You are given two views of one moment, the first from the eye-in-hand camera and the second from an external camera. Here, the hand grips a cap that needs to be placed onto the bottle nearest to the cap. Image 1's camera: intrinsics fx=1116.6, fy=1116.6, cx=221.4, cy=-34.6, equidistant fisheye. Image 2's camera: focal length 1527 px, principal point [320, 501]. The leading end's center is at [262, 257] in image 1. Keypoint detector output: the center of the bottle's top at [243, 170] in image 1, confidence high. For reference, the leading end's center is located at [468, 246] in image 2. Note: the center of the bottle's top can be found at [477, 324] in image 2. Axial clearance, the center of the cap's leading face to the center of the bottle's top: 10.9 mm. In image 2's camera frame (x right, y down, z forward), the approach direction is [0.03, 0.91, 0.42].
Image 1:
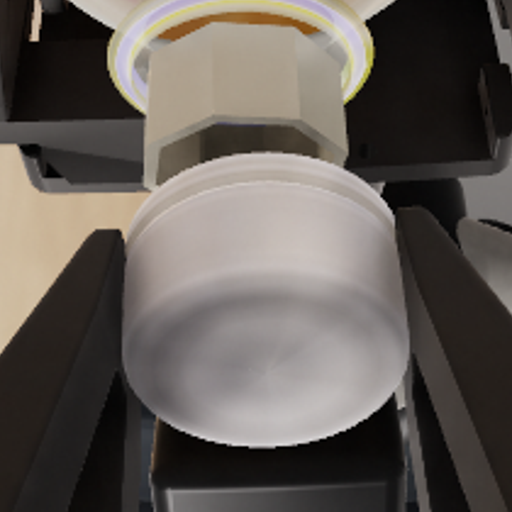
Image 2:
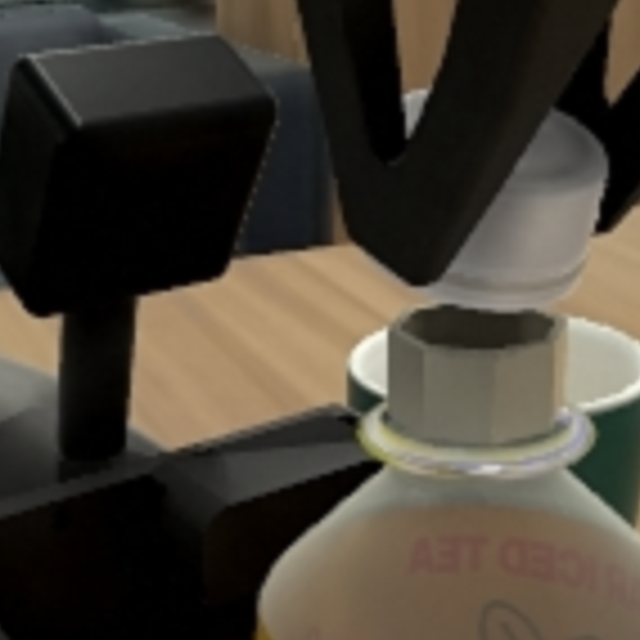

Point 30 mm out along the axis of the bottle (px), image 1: [250, 424]
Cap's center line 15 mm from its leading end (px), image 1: [266, 363]
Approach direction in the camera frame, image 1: [-0.01, -0.75, 0.66]
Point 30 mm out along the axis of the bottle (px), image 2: [482, 95]
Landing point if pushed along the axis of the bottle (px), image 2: [467, 327]
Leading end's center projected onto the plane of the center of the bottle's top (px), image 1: [259, 170]
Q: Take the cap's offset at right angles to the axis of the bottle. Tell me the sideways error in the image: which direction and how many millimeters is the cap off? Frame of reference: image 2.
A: Left, 1.4 mm
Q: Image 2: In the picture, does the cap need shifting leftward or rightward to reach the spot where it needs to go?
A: It needs shifting rightward.
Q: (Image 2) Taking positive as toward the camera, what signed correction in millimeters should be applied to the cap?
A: -1.1 mm
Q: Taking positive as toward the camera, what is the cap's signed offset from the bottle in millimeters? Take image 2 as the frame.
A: +1.1 mm
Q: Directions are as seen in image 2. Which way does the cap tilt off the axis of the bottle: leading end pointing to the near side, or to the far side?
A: Far side
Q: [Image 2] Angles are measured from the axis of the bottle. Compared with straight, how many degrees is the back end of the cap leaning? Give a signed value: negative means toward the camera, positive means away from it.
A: -14°
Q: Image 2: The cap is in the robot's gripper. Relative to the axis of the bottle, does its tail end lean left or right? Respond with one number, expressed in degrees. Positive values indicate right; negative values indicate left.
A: 12
